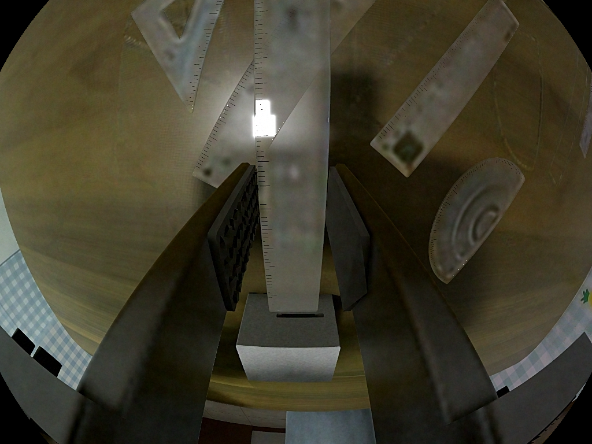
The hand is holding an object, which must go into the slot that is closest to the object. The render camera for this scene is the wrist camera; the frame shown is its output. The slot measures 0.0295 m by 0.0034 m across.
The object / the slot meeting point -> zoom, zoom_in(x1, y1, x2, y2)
zoom_in(150, 110, 400, 360)
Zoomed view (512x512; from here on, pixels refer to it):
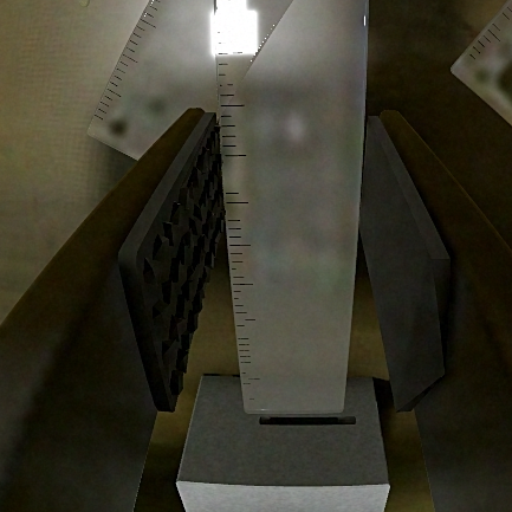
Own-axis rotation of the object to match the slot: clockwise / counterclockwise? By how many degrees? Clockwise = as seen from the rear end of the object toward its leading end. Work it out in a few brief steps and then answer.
Across its leading end, its midline runs from (246, 412) to (340, 413)
Matched to the slot, that would run from (246, 412) to (340, 413)
So it's rolled about 0°
Answer: 0°
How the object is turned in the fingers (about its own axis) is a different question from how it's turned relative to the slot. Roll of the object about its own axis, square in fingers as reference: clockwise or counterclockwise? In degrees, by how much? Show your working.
Across its leading end, its midline runs from (246, 412) to (340, 413)
Square in the fingers, that would run from (246, 412) to (340, 412)
So it's rolled about 1° clockwise
Answer: Clockwise, 1°
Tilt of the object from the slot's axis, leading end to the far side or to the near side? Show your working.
If it were straight, the object would be seen about 42° from end-on
It's seen about 40° from end-on
Its rear end leans 42 - 40 = 2° to the near side, so its leading end points to the far side
Answer: Far side
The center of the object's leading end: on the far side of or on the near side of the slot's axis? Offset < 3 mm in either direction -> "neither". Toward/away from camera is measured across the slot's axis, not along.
Near side
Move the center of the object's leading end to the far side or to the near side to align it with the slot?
Far side
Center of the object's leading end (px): (293, 413)
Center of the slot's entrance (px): (307, 421)
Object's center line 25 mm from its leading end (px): (292, 349)
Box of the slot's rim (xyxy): [258, 416, 356, 424]
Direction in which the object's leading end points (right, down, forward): [0.00, 0.89, 0.46]
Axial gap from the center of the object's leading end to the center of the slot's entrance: 9.8 mm
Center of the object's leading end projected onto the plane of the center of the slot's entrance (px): (293, 434)
